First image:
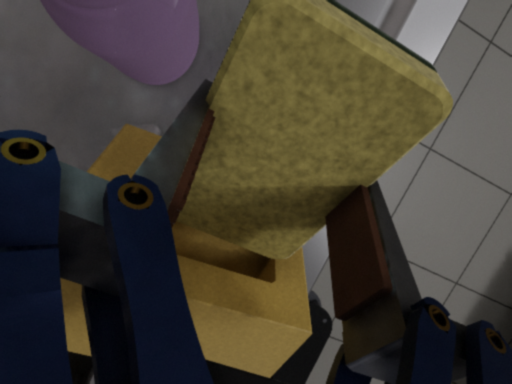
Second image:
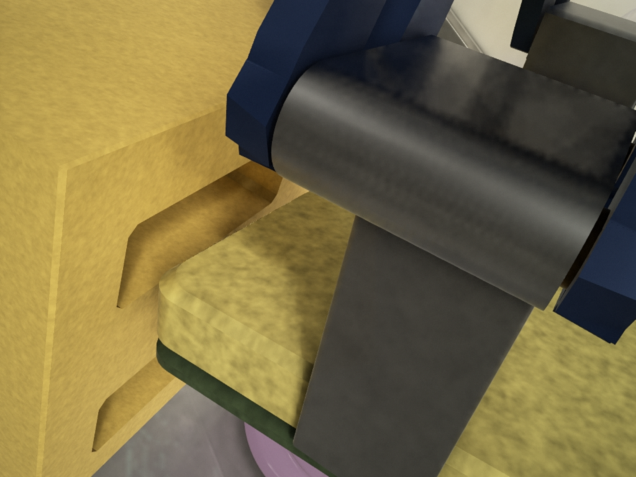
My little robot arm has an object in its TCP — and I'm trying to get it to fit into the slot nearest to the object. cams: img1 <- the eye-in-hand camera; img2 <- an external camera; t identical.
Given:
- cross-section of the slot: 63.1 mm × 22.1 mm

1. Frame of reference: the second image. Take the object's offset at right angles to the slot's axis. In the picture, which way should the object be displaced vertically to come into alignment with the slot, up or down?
Up

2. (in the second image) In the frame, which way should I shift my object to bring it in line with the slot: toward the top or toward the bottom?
top

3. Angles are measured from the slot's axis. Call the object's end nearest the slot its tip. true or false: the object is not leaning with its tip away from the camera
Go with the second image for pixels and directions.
false

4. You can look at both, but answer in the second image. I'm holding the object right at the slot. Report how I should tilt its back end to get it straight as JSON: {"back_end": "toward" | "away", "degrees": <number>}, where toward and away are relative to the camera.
{"back_end": "away", "degrees": 10.3}

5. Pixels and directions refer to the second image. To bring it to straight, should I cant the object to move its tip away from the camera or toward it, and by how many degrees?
Tip toward the camera, 10.3°

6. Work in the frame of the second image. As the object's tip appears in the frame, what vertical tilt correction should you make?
Tip tilted up

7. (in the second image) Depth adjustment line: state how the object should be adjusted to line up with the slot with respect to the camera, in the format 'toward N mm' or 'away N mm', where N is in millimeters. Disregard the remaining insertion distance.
toward 2.1 mm

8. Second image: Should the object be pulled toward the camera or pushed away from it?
pulled
